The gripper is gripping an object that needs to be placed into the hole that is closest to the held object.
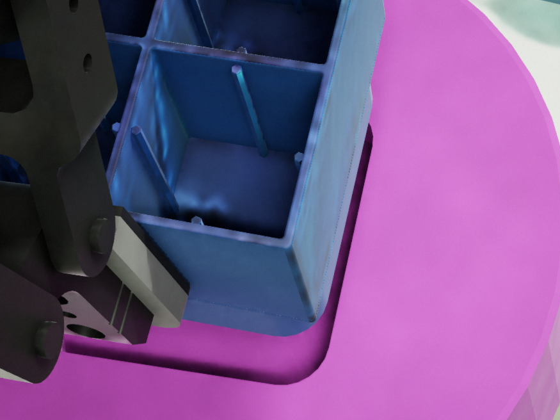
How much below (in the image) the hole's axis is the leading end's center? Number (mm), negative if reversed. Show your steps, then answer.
Leading end at (206, 179), hole at (205, 226)
Gap along the axis ≈ 8.2 mm
Pushed straight in, it lands at (216, 196)
Its miss has a component of 28.2 px up in the image
Scale that way ≈ 4.55 px/mm
Offset = 28.2 / 4.55 = 6.2 mm
Answer: -6.2
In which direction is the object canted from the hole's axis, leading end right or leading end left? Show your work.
Leading end at (206, 179)
50 mm back along its center line: (153, 56)
If it were straight, that would be at (125, 52)
The difference has a component of 27.5 px right
At about 5.8 px/mm, that's 27.5 / 5.8 = 4.7 mm
Its rear end leans asin(4.7 / 50) = 5° that way, so its leading end points left
Answer: left
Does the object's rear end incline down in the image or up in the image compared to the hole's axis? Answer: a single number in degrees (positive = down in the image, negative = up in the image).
1
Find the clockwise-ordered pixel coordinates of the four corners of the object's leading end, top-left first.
(106, 32), (380, 71), (318, 344), (25, 291)
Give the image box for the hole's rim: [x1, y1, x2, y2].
[27, 81, 380, 391]
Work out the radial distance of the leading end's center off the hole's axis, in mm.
6.6 mm
